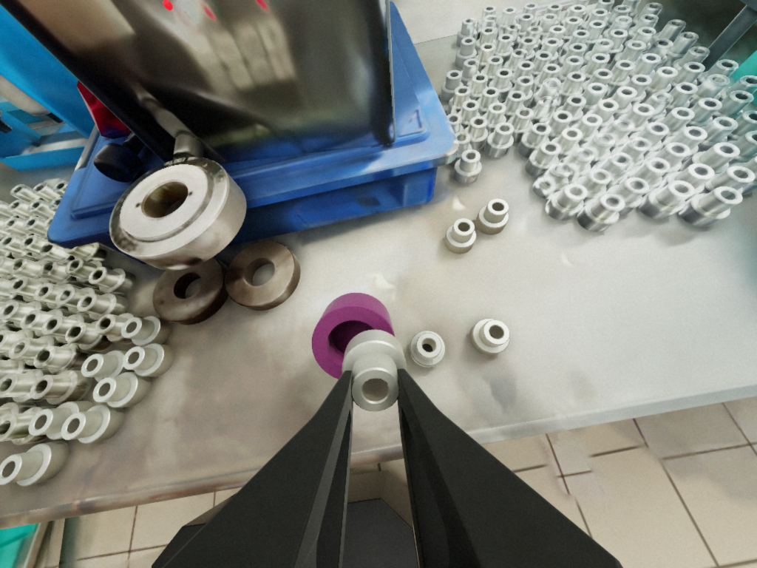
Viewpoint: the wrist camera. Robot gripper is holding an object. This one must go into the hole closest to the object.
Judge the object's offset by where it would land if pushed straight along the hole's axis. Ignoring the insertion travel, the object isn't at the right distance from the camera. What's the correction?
Move it farther from the camera.
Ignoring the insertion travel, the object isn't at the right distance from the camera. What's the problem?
It's too close to the camera.
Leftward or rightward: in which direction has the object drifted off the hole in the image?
Rightward
